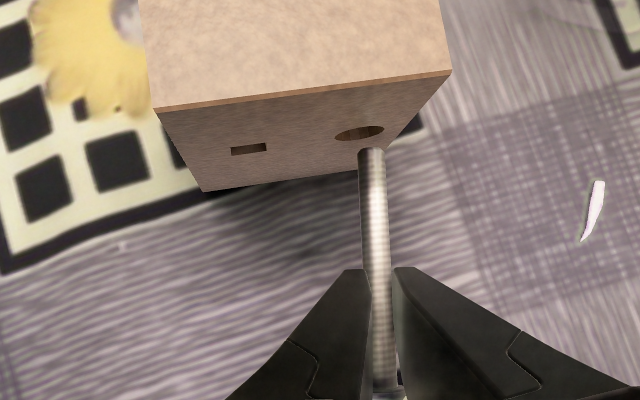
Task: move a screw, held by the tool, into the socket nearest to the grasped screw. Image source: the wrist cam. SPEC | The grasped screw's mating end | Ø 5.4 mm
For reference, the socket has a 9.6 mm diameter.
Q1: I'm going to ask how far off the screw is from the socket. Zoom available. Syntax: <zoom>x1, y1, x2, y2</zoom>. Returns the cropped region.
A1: <zoom>240, 90, 480, 330</zoom>
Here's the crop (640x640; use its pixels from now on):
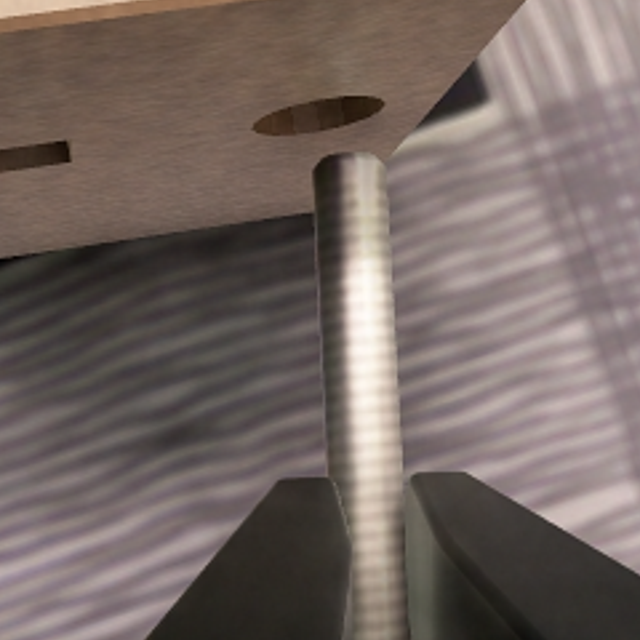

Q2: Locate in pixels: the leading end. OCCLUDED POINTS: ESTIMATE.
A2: (348, 158)

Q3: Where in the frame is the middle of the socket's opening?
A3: (318, 116)

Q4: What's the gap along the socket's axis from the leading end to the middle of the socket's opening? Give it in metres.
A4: 0.002 m

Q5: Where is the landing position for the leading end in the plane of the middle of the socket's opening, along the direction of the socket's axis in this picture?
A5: (342, 127)

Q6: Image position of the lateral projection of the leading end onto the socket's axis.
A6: (324, 148)

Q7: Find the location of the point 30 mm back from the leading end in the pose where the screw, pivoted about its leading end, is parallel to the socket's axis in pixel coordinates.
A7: (422, 560)

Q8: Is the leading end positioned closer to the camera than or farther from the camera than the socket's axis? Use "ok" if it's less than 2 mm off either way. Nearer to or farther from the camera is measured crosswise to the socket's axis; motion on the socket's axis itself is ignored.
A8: Farther

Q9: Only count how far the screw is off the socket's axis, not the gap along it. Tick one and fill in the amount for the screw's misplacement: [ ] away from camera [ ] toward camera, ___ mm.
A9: Away from camera, 5 mm

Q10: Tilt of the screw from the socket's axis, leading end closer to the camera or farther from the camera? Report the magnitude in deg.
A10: Farther, 1°

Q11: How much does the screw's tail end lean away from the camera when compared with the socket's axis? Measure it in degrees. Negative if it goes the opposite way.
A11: -1
